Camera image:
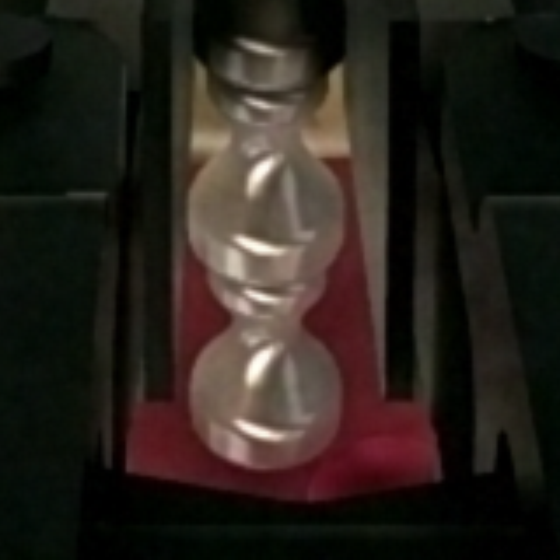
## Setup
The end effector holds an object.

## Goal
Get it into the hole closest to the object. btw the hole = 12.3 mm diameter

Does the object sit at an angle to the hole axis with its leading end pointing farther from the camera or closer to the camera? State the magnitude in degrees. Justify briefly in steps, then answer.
If it were straight, the object would be seen about 44° from end-on
It's seen about 47° from end-on
Its back end leans 47 - 44 = 3° farther from the camera, so its leading end points closer to the camera
=> Closer, 3°

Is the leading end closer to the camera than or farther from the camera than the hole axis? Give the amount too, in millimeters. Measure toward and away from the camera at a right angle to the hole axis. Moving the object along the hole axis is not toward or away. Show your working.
Leading end at (265, 420), hole at (394, 504)
Gap along the axis ≈ 3.0 mm
Pushed straight in, it lands at (265, 451)
Its miss has a component of 45.7 px farther from the camera
Scale that way ≈ 11.03 px/mm
Offset = 45.7 / 11.03 = 4.1 mm
=> Farther, 4.1 mm

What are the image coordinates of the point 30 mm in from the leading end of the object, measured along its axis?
(269, 72)

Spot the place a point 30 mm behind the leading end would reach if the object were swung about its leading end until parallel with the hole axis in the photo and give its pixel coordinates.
(269, 84)
